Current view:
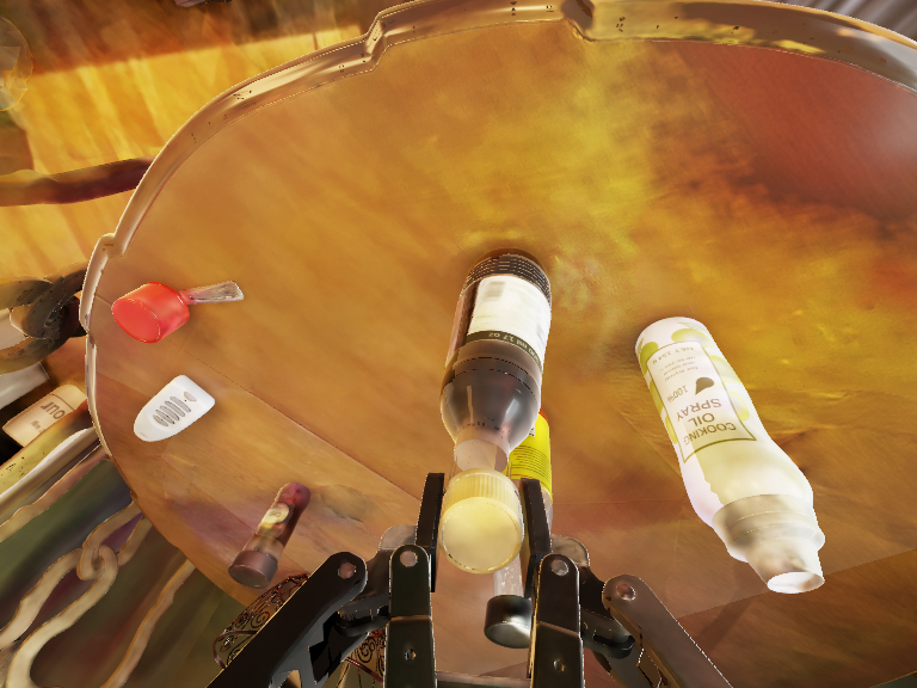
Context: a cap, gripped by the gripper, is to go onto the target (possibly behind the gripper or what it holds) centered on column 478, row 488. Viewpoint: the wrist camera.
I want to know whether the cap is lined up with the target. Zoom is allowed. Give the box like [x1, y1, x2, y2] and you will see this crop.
[400, 420, 560, 580]
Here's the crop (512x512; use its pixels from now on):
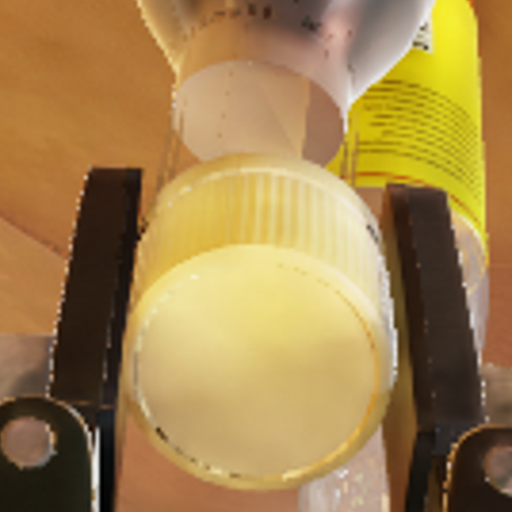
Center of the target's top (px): [251, 218]
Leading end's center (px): [258, 270]
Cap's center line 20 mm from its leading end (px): [256, 375]
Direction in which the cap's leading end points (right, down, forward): [0.06, -0.21, 0.98]
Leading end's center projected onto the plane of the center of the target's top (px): [265, 217]
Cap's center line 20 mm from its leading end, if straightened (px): [238, 419]

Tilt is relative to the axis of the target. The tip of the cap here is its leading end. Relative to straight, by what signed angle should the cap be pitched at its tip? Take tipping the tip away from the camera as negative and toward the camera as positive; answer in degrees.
+21°

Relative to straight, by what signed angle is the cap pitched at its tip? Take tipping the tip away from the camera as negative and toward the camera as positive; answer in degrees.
-21°

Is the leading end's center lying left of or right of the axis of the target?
Right

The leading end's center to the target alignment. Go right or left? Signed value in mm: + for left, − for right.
+1.8

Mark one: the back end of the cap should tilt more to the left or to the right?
left

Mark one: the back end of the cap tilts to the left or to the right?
right
